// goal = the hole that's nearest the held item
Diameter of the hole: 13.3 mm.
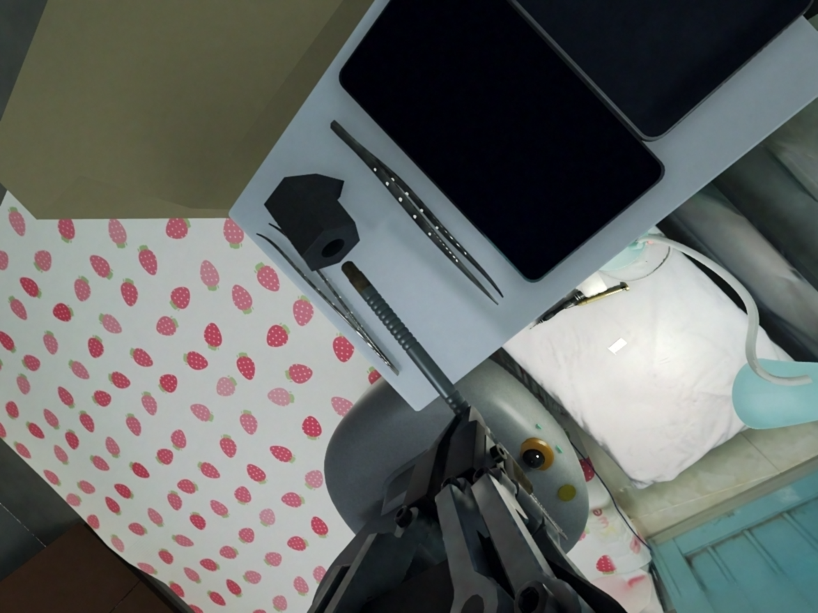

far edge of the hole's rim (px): x=336, y=253
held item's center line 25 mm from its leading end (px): x=374, y=300
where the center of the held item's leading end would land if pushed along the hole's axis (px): x=337, y=253
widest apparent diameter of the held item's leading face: 14 px
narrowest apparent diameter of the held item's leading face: 5 px
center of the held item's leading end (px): x=345, y=264
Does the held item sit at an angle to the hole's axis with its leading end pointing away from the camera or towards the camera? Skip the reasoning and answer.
towards
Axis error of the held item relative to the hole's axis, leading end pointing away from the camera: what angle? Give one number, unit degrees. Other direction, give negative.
-4
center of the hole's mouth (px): x=333, y=248
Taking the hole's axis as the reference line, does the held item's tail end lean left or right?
right
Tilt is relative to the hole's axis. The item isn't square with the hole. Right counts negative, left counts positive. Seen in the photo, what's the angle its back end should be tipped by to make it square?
2°
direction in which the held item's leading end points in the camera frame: [-0.63, -0.76, 0.16]
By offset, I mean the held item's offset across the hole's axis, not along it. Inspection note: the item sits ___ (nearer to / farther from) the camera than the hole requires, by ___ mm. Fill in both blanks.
Farther from, 8 mm
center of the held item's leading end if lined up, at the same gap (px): x=341, y=259
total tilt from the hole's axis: 4°
